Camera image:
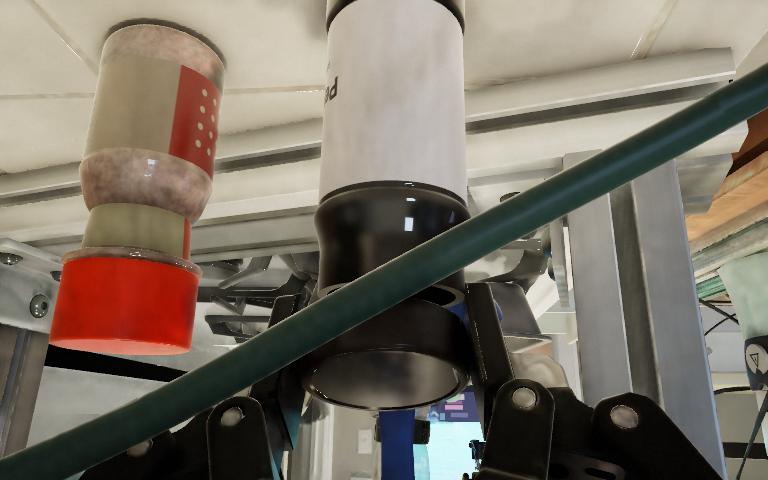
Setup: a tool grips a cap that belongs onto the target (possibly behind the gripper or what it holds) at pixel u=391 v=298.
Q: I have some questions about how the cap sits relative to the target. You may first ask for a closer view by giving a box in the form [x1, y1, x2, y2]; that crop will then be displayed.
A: [240, 190, 500, 450]
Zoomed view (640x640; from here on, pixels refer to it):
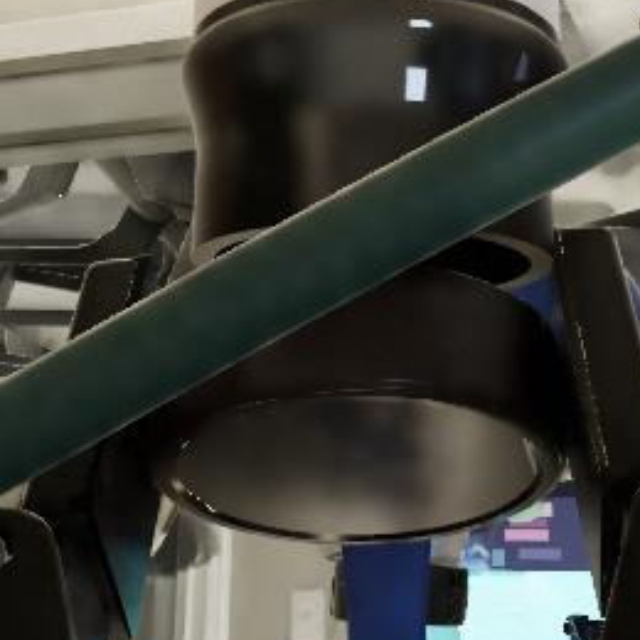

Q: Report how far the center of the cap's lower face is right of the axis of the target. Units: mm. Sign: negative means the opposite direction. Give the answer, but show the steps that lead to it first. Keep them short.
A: Leading end at [356, 359], target at [372, 267]
Gap along the axis ≈ 9.3 mm
Pushed straight on, it lands at [356, 277]
Its miss has a component of 15.4 px left
Scale that way ≈ 8.86 px/mm
Offset = 15.4 / 8.86 = 1.7 mm
=> -1.7

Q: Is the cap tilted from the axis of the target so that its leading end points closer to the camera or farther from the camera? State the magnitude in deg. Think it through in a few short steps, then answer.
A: If it were straight, the cap would be seen about 82° from end-on
It's seen about 64° from end-on
Its rear end leans 82 - 64 = 18° closer to the camera, so its leading end points farther from the camera
=> Farther, 18°

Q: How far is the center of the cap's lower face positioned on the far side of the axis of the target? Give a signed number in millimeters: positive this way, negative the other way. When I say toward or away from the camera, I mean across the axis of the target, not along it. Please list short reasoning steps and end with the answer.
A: Leading end at [356, 359], target at [372, 267]
Gap along the axis ≈ 9.3 mm
Pushed straight on, it lands at [356, 277]
Its miss has a component of 10.9 px farther from the camera
Scale that way ≈ 1.83 px/mm
Offset = 10.9 / 1.83 = 6.0 mm
=> 6.0

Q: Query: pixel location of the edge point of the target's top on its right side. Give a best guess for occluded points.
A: [555, 268]

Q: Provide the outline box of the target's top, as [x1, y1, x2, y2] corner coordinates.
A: [189, 223, 555, 300]

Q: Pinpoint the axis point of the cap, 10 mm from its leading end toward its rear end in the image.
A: [356, 443]

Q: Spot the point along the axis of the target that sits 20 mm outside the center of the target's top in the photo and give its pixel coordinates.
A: [371, 452]

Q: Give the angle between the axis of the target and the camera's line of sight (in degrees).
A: 78°
